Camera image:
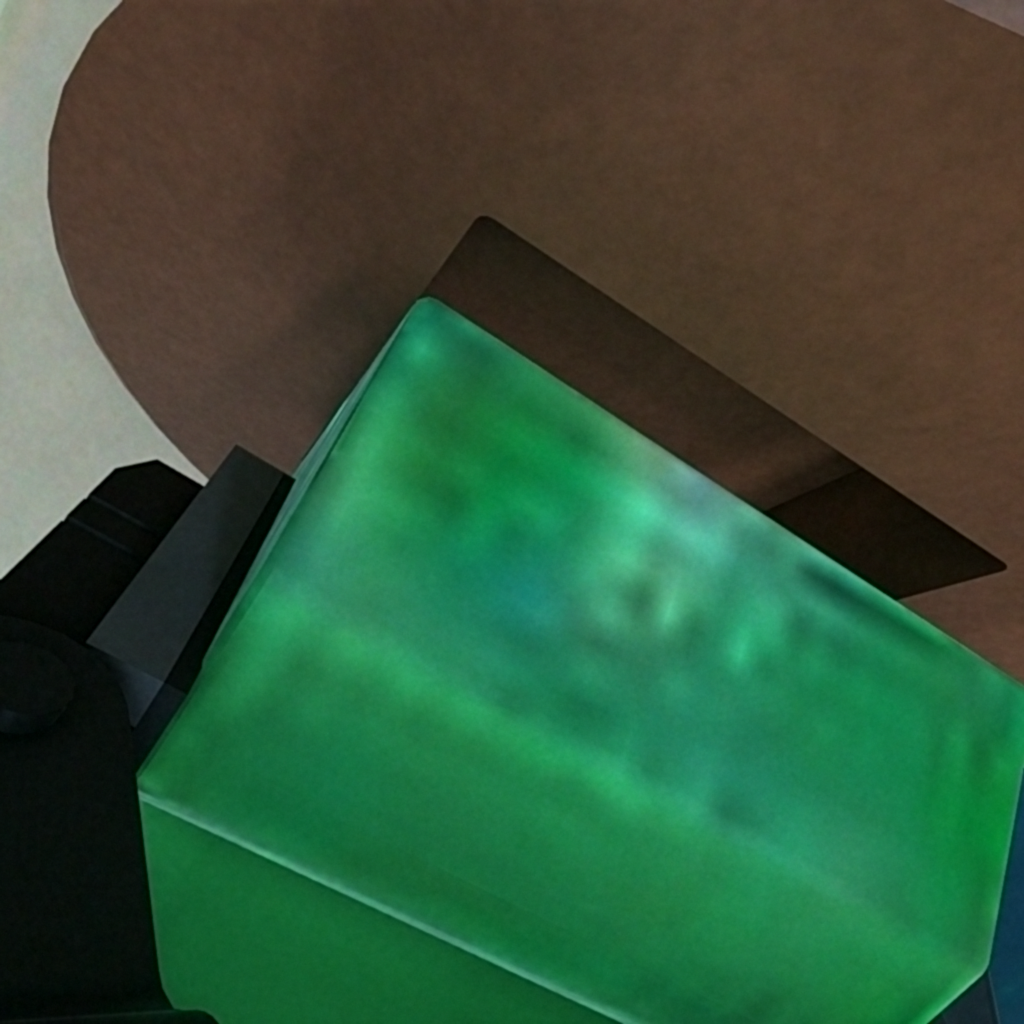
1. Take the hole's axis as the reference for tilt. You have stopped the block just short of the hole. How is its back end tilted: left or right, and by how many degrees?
Left, 3°
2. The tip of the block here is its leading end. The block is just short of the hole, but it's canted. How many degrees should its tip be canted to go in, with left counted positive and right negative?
+3°
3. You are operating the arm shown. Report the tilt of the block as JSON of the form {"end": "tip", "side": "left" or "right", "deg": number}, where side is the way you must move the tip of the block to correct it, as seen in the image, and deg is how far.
{"end": "tip", "side": "left", "deg": 3}
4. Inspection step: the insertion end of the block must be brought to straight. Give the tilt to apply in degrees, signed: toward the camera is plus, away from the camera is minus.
-3°
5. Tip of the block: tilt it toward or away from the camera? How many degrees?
Away, 3°
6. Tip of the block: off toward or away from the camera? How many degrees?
Toward, 3°
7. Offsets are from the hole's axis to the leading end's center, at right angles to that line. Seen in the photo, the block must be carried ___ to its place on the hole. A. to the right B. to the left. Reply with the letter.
B
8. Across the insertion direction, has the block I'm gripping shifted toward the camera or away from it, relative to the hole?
It has shifted toward the camera.
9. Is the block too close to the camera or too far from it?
Too close
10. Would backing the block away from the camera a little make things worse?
No
